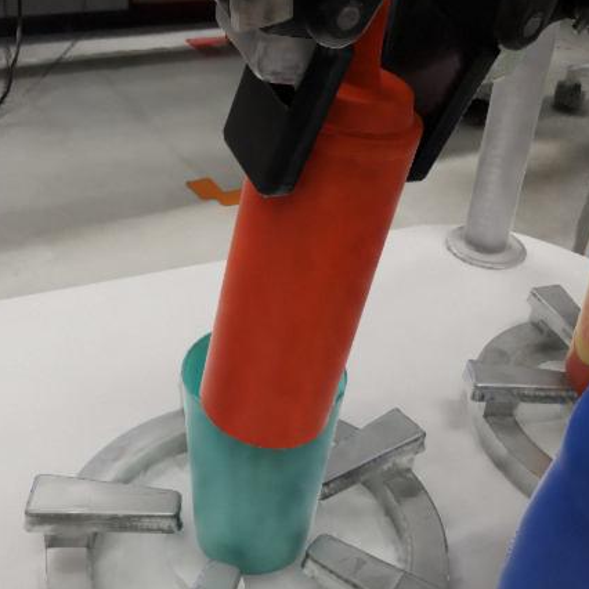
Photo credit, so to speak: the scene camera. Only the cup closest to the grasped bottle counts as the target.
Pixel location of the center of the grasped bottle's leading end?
[264, 401]
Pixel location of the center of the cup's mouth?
[265, 369]
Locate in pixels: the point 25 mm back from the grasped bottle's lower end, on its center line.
[285, 326]
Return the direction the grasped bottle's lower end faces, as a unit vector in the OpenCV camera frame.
[-0.23, 0.83, 0.50]
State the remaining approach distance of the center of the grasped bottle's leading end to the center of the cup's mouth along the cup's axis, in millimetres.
6.5 mm
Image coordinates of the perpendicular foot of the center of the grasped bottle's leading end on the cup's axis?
[266, 351]
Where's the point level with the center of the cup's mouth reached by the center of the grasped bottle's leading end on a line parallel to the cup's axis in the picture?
[263, 420]
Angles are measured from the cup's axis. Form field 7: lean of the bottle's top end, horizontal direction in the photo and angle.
Right, 8°
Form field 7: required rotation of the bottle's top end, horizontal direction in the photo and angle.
Left, 8°
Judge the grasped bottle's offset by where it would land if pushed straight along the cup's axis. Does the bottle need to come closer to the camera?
No.
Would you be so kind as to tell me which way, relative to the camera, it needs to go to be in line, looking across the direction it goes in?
Away from the camera
